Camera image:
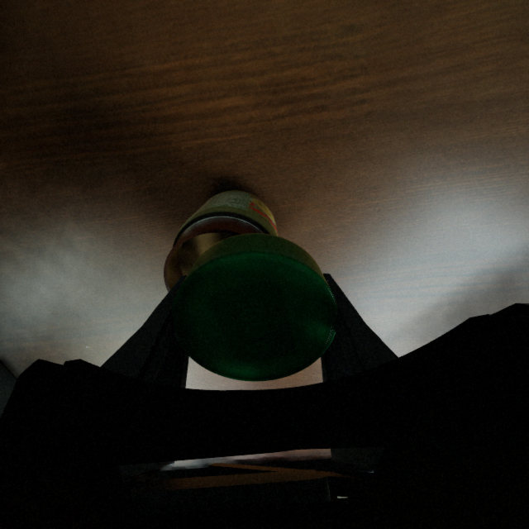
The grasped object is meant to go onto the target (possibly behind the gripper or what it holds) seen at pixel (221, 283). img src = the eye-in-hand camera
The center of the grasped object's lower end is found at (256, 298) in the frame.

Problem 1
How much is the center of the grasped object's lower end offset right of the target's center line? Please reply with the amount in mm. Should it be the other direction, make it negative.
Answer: 18.2
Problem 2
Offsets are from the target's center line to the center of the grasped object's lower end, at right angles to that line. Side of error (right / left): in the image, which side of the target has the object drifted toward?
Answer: Right
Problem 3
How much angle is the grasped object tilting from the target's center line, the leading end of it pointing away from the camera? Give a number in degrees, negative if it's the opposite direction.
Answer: 2
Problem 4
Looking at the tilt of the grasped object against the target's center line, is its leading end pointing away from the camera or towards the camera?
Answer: Away
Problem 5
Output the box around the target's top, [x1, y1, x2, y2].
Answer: [163, 229, 278, 325]
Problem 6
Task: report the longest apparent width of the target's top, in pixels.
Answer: 116 px
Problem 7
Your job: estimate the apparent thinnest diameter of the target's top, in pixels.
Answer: 95 px
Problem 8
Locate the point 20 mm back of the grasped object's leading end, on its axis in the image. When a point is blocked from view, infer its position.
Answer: (255, 327)
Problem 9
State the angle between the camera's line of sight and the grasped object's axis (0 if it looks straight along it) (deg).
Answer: 36°
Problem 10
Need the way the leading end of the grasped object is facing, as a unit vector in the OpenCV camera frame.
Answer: [-0.01, -0.46, 0.89]
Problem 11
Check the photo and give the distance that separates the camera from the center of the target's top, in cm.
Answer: 12.2 cm
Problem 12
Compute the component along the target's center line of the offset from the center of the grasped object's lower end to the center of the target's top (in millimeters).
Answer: 11.1 mm
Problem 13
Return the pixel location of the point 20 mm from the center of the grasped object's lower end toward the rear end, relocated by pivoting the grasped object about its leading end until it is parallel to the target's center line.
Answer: (254, 328)
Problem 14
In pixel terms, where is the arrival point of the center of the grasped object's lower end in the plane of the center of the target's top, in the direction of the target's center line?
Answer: (256, 285)
